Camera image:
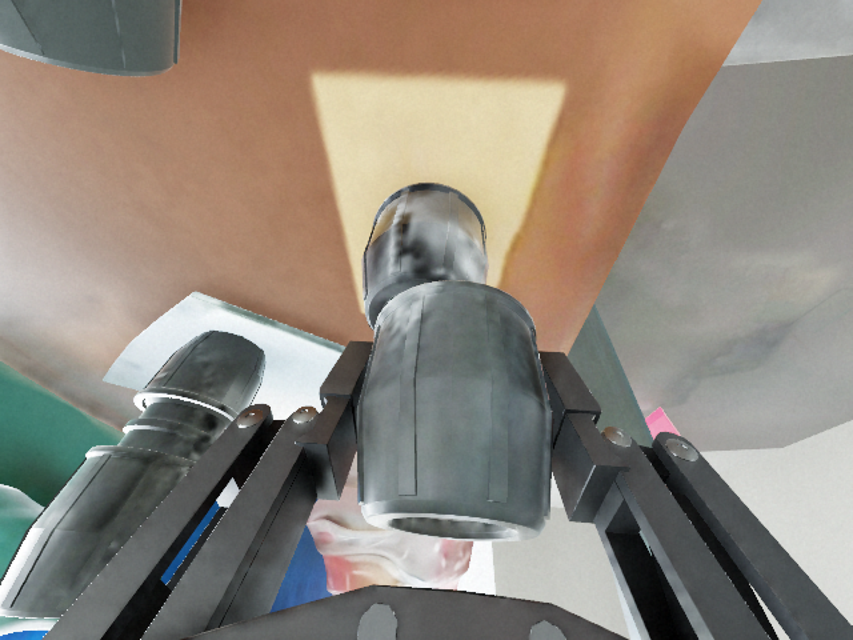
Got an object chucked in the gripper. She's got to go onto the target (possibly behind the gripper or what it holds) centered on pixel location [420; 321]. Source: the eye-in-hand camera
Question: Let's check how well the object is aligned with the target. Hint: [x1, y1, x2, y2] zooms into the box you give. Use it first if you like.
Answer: [250, 140, 650, 540]
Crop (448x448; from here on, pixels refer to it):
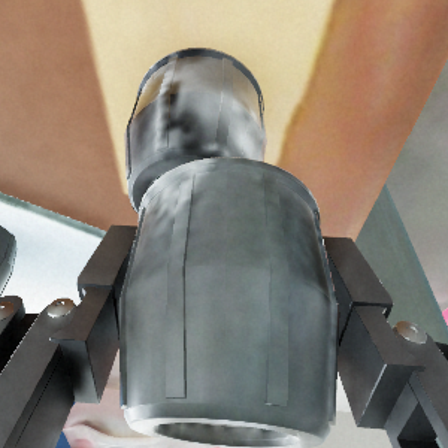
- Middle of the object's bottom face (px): (226, 224)
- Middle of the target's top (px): (190, 202)
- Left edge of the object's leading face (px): (140, 219)
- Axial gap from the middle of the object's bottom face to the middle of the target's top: 4.7 mm
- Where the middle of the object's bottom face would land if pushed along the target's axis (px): (226, 211)
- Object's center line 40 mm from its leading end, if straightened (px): (227, 396)

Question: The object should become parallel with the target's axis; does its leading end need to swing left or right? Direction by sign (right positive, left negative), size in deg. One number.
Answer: -1

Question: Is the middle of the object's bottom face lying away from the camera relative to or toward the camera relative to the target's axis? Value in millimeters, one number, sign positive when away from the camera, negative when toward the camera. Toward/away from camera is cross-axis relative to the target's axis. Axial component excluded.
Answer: +2.7

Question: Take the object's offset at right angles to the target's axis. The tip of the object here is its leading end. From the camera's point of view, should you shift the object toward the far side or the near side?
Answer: The near side
